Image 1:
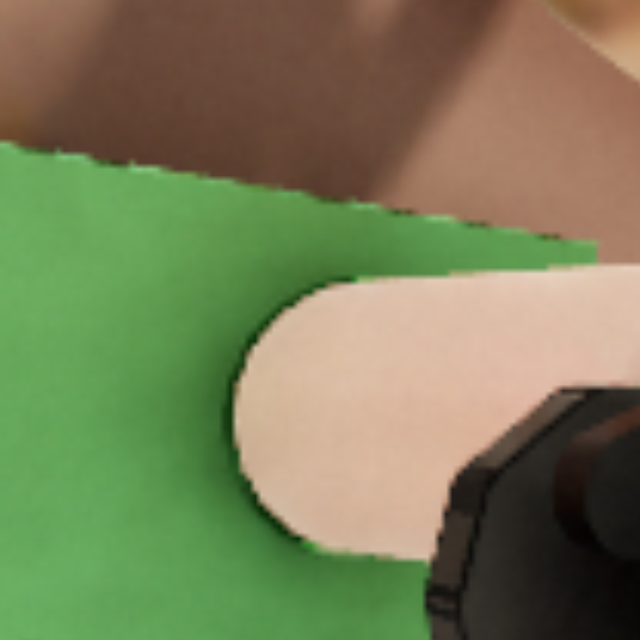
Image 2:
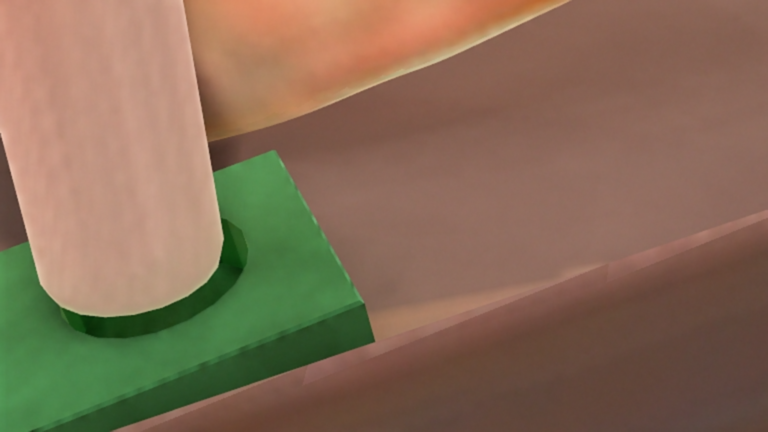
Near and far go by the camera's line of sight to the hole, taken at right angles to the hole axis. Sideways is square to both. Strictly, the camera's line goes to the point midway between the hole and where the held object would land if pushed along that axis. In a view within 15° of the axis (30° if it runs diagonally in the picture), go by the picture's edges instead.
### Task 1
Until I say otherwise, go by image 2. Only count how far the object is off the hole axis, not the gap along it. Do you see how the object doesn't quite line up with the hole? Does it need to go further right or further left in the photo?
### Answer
It needs to go further right.
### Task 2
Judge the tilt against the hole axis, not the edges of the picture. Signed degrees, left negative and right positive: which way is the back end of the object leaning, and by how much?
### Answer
+9°
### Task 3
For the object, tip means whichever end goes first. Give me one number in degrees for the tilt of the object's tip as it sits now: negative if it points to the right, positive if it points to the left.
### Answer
+9°
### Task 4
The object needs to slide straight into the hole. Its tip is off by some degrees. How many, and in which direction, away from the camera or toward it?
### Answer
3 degrees, toward the camera.
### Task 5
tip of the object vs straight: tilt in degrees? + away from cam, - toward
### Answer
-3°
